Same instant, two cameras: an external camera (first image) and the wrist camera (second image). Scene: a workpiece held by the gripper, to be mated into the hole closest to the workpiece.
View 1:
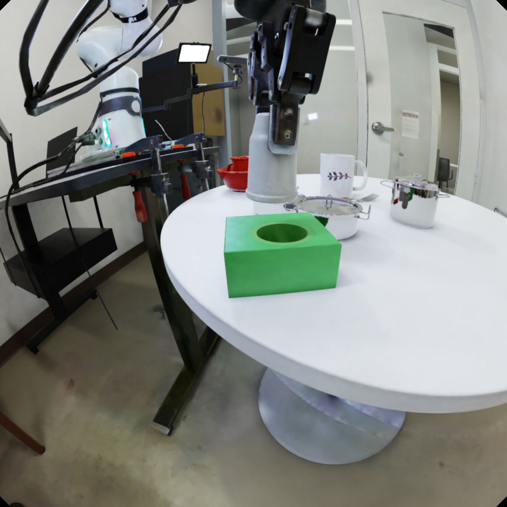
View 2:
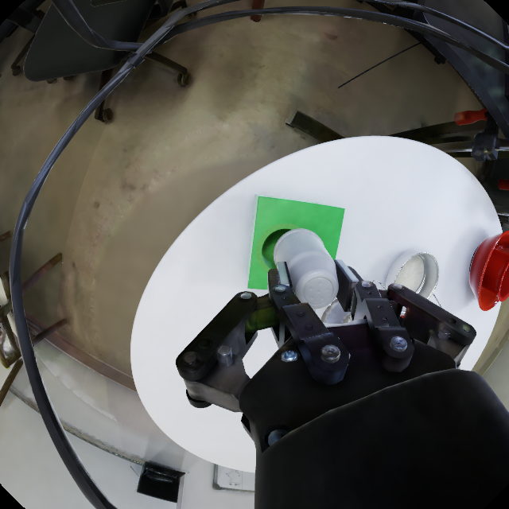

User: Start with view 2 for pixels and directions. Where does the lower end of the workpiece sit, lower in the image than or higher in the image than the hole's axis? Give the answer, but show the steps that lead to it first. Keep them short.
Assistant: Leading end at (299, 253), hole at (284, 251)
Gap along the axis ≈ 33.3 mm
Pushed straight in, it lands at (290, 243)
Its miss has a component of 7.4 px up in the image
Scale that way ≈ 0.95 px/mm
Offset = 7.4 / 0.95 = 7.8 mm
=> higher
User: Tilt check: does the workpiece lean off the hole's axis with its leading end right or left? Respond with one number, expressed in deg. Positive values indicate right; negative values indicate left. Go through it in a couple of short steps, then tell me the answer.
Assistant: Leading end at (299, 253)
50 mm back along its center line: (310, 276)
If it were straight, that would be at (316, 275)
The difference has a component of 5.7 px left
At about 1.37 px/mm, that's 5.7 / 1.37 = 4.2 mm
Its back end leans asin(4.2 / 50) = 5° that way, so its leading end points right
=> 5
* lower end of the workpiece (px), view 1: (271, 195)
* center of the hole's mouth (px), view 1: (282, 232)
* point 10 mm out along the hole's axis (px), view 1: (282, 221)
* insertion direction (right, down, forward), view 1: [0.04, 0.90, 0.44]
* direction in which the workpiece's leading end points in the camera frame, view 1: [0.00, 0.86, 0.51]
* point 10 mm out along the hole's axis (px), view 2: (286, 254)
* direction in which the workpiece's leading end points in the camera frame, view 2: [0.01, -0.33, 0.95]
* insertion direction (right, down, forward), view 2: [-0.07, -0.30, 0.95]
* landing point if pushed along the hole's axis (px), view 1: (272, 230)
